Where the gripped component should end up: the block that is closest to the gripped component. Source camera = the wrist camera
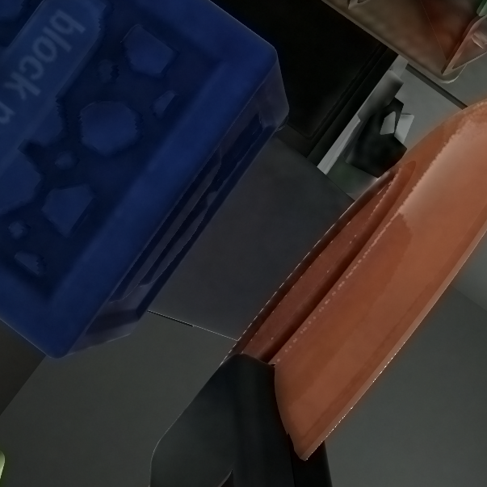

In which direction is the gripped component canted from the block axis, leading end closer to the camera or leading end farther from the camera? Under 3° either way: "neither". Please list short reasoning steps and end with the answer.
If it were straight, the gripped component would be seen about 89° from end-on
It's seen about 95° from end-on
Its rear end leans 95 - 89 = 6° farther from the camera, so its leading end points closer to the camera
Final answer: Closer
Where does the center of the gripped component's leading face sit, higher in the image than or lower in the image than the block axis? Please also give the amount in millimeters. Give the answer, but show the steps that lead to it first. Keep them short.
Leading end at [295, 286], block at [194, 217]
Gap along the axis ≈ 19.9 mm
Pushed straight on, it lands at [194, 213]
Its miss has a component of 3.4 px up in the image
Scale that way ≈ 6.24 px/mm
Offset = 3.4 / 6.24 = 0.5 mm
Final answer: Higher, 0.5 mm
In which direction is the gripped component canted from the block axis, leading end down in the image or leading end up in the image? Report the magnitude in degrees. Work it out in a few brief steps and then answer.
Leading end at [295, 286]
10 mm back along its center line: [343, 327]
If it were straight, that would be at [347, 324]
The difference has a component of 4.4 px down in the image
At about 6.39 px/mm, that's 4.4 / 6.39 = 0.7 mm
Its rear end leans asin(0.7 / 10) = 4° that way, so its leading end points up in the image
Final answer: Up, 4°
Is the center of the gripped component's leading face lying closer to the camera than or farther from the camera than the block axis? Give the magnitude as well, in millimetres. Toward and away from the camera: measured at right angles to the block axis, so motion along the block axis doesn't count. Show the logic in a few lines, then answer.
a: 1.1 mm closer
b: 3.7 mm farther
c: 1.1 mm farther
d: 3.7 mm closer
Leading end at [295, 286], block at [194, 217]
Gap along the axis ≈ 19.9 mm
Pushed straight on, it lands at [194, 213]
Its miss has a component of 2.8 px closer to the camera
Scale that way ≈ 0.75 px/mm
Offset = 2.8 / 0.75 = 3.7 mm
Final answer: d
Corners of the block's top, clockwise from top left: [283, 56], [294, 109], [127, 339], [55, 367]
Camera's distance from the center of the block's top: 18.1 cm
